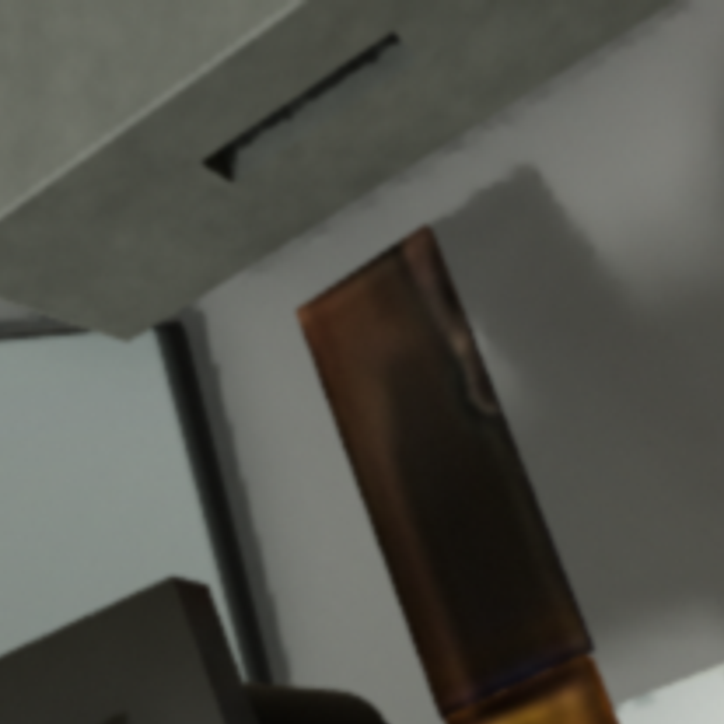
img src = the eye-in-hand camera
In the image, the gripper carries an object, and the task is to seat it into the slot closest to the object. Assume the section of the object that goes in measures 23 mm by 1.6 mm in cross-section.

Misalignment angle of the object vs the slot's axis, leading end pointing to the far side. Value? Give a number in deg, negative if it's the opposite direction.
+7
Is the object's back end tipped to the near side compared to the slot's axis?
Yes
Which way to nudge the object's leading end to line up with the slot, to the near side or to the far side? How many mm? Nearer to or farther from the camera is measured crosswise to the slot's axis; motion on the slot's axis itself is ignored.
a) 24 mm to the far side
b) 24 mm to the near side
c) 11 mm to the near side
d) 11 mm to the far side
b
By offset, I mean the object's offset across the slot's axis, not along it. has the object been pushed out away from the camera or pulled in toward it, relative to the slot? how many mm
pushed out away from the camera, 24 mm
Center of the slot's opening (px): (308, 112)
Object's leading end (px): (361, 269)
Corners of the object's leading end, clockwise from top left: (295, 308), (424, 223), (430, 228), (302, 312)
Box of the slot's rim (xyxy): [199, 31, 419, 183]
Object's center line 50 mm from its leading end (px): (483, 597)
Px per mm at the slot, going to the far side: 5.8
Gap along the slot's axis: 7 mm
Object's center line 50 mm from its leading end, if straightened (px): (489, 606)
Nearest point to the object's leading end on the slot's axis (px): (330, 169)
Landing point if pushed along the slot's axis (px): (343, 221)
